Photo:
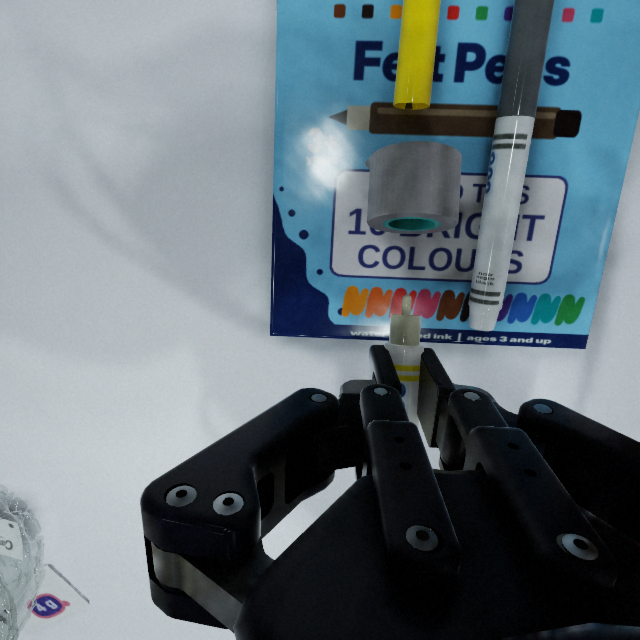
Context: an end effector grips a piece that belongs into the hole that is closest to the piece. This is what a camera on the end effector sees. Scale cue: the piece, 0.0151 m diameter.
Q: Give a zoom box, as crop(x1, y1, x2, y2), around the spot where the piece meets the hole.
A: crop(250, 150, 530, 430)
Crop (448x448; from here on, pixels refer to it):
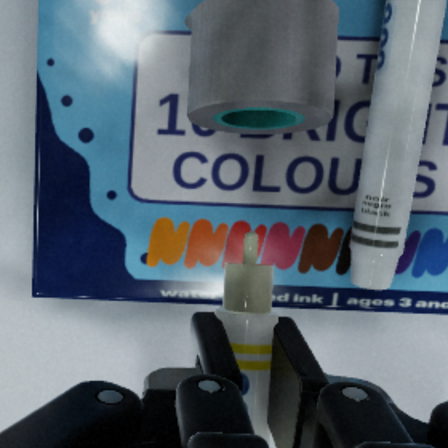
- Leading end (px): (251, 231)
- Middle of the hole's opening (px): (258, 119)
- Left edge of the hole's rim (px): (221, 118)
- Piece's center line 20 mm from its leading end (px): (246, 314)
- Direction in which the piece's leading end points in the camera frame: [0.05, -1.00, -0.06]
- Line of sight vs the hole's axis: 76 degrees
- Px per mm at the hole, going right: 4.2
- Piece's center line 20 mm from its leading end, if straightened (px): (247, 315)
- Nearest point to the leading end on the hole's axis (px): (252, 232)
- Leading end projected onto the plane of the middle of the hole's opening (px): (257, 115)

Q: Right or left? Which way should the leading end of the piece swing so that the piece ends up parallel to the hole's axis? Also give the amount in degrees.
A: 1 degree left

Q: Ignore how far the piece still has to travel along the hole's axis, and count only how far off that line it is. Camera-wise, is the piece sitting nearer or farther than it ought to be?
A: nearer

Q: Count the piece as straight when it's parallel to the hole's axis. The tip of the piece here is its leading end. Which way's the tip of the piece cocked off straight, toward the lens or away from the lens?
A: Toward
